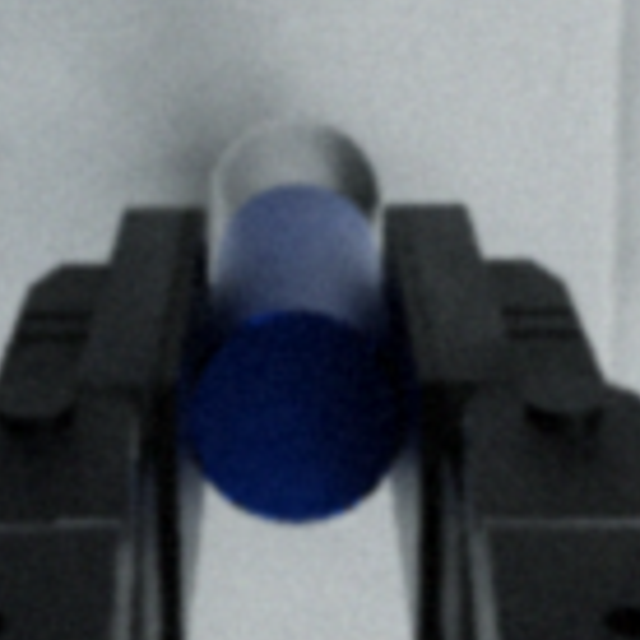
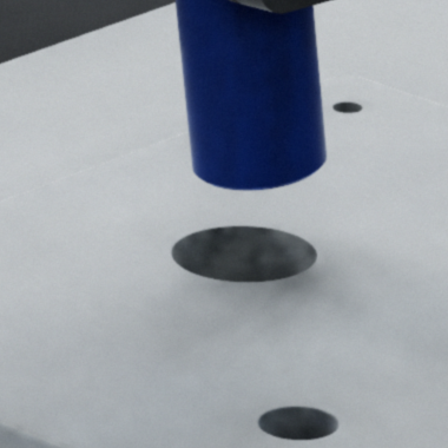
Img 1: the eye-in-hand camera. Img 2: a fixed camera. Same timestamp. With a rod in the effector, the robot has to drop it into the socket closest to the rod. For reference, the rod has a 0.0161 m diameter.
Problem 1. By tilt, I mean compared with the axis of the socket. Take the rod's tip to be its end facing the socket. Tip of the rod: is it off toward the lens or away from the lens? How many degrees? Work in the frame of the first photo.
Away from the lens, 6.1°
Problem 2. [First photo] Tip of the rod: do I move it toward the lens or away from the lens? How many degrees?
Toward the lens, 6.1°
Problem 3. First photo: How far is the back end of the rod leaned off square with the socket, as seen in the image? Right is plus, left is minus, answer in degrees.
2.3°
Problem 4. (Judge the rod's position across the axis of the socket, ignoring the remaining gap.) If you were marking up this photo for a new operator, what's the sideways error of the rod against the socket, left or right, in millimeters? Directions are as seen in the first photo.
Right, 1.7 mm
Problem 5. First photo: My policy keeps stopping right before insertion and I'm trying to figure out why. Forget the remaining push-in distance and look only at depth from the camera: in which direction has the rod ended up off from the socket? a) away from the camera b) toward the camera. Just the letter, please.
a
